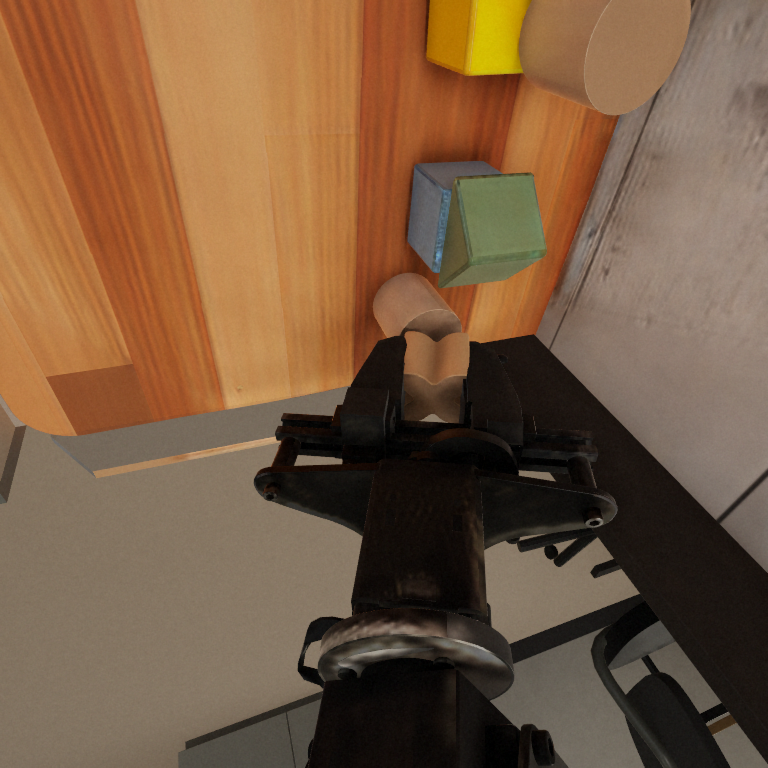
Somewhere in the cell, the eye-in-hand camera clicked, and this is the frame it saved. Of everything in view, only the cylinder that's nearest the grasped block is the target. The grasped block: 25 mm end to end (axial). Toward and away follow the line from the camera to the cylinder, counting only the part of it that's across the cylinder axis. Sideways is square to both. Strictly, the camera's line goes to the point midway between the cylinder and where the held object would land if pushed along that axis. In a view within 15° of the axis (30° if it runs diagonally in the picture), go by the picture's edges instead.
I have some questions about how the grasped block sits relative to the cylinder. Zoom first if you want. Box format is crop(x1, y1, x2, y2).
crop(360, 280, 540, 460)
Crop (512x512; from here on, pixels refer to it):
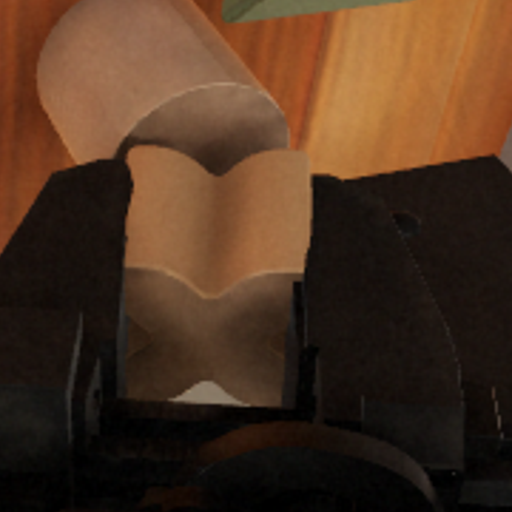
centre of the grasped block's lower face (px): (216, 218)
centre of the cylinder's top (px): (198, 171)
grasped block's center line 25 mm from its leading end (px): (209, 341)
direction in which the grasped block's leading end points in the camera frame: [0.12, -0.66, 0.74]
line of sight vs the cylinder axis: 44°
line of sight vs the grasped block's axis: 38°
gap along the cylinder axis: 7.7 mm
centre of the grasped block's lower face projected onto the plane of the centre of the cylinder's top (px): (194, 186)
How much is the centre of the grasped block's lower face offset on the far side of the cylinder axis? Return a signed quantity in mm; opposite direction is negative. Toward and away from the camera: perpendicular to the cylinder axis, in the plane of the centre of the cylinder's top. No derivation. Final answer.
2.0
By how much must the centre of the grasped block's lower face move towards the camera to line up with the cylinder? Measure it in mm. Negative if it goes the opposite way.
2.0
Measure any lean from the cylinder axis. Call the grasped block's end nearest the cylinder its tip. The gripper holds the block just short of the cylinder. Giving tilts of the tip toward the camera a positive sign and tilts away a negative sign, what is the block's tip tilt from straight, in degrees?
-14°
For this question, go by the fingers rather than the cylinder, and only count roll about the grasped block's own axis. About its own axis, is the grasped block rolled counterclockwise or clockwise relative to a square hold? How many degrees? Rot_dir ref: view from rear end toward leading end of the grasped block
counterclockwise, 1°
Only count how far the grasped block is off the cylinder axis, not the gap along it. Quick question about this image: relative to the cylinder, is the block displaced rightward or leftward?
It's displaced leftward.
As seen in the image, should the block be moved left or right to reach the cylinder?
Right
